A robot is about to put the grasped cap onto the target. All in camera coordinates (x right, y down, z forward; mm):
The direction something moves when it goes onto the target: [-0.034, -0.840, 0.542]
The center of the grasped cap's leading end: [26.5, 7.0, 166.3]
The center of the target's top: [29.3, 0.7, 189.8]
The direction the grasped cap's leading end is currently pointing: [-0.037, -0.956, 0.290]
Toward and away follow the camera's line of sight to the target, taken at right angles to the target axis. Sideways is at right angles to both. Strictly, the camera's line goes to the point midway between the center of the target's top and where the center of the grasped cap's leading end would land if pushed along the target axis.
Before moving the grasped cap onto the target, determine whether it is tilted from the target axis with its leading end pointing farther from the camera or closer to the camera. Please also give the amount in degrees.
16° closer

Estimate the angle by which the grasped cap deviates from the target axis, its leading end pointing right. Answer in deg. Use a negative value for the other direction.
3

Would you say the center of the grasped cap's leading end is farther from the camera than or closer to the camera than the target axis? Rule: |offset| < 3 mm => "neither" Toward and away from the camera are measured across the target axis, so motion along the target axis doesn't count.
Closer
